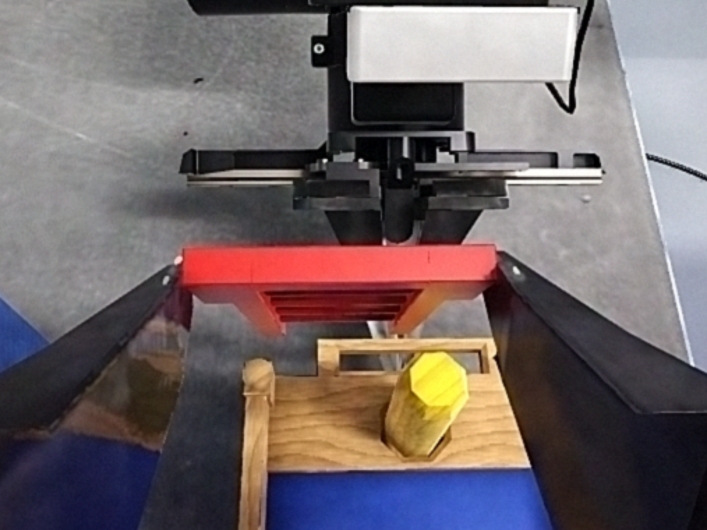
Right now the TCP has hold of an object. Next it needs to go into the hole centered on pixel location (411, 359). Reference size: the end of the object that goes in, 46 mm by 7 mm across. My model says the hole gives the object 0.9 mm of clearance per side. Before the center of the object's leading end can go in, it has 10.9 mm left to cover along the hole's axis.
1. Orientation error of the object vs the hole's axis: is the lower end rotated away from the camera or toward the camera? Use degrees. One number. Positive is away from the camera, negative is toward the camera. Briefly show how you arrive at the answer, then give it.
If it were straight, the object would be seen about 19° from end-on
It's seen about 6° from end-on
Its back end leans 19 - 6 = 13° toward the camera, so its lower end points away from the camera
Answer: 13

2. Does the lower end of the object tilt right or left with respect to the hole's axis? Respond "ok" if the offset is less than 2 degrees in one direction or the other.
left

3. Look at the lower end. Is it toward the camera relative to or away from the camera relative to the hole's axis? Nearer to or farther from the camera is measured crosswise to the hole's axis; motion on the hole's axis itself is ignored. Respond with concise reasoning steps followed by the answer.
Lower end at (336, 325), hole at (411, 359)
Gap along the axis ≈ 10.9 mm
Pushed straight in, it lands at (336, 336)
Its miss has a component of 8.3 px away from the camera
Scale that way ≈ 2.95 px/mm
Offset = 8.3 / 2.95 = 2.8 mm
Answer: away

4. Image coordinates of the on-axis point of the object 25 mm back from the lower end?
(337, 315)

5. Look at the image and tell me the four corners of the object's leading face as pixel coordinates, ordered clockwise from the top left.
(267, 319), (404, 317), (405, 332), (267, 334)

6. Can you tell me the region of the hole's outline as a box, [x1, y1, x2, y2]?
[335, 343, 486, 375]

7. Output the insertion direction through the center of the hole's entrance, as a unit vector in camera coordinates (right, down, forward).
[-0.03, 0.50, 0.87]

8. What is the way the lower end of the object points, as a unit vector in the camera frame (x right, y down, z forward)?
[-0.04, 0.30, 0.95]

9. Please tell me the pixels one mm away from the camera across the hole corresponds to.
3.0

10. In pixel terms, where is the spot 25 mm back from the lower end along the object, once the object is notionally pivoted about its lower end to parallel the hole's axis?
(337, 296)
